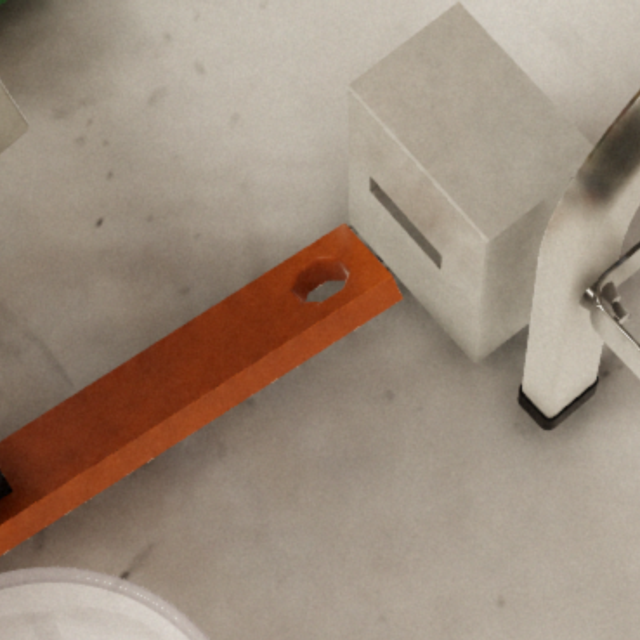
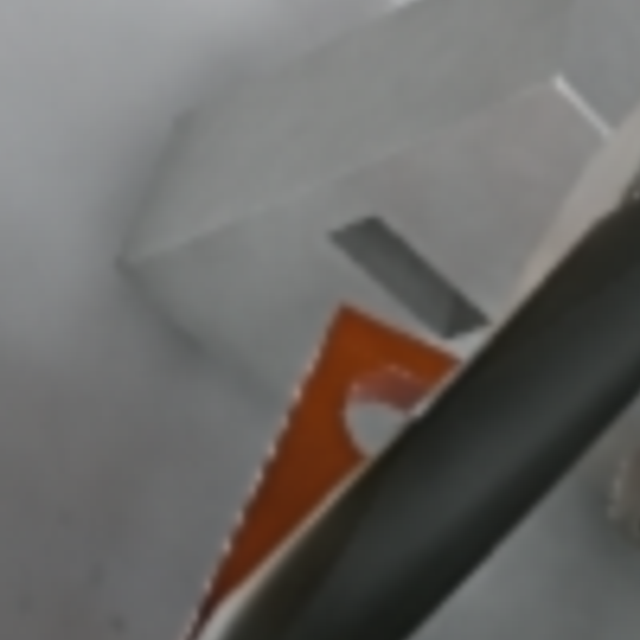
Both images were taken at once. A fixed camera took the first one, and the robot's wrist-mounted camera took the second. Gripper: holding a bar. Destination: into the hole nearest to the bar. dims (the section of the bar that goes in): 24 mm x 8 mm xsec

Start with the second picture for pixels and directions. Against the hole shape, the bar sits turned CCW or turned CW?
CCW

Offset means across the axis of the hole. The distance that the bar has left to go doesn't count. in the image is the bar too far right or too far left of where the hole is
too far right

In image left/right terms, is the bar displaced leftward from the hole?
No

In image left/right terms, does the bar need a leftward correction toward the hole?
Yes

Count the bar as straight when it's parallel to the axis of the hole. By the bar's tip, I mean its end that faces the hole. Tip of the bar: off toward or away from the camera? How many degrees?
Away, 2°

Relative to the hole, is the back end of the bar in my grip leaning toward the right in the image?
No

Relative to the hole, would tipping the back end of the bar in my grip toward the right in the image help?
Yes
